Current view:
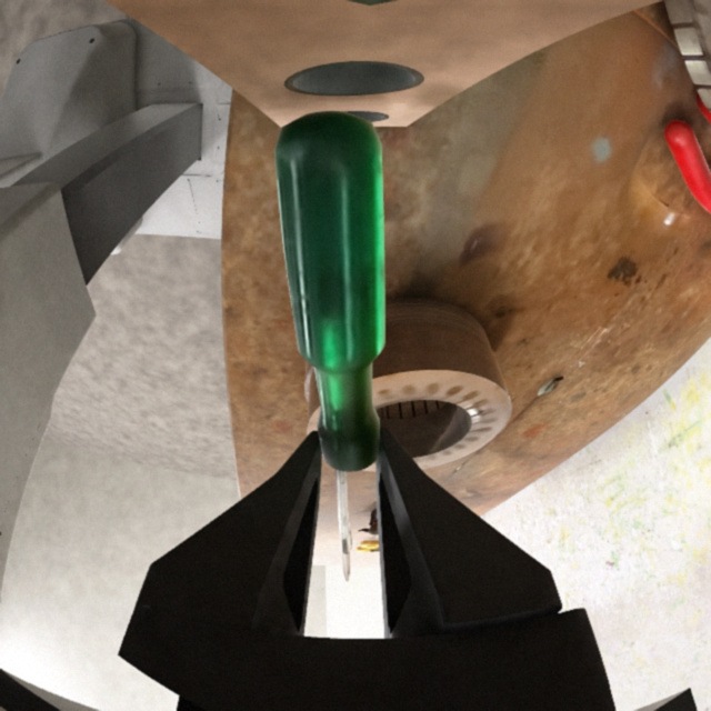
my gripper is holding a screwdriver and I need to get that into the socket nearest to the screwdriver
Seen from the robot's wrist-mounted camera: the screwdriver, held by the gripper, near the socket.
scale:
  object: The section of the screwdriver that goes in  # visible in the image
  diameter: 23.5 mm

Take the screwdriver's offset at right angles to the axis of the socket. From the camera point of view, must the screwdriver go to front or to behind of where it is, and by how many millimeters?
To front, 5 mm
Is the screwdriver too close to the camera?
No.
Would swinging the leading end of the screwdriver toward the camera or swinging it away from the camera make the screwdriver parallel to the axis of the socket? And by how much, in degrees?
Away, 1°
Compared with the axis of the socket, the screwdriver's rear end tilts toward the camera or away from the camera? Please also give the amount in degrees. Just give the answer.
Away, 1°
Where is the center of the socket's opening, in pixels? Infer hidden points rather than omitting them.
[354, 81]
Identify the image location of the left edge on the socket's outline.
[293, 85]
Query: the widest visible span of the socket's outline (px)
122 px
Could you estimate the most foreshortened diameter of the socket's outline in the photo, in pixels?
30 px
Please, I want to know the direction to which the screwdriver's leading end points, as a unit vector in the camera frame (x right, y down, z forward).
[-0.04, -0.87, -0.50]
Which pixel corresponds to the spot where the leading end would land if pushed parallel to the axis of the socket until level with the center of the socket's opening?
[324, 88]
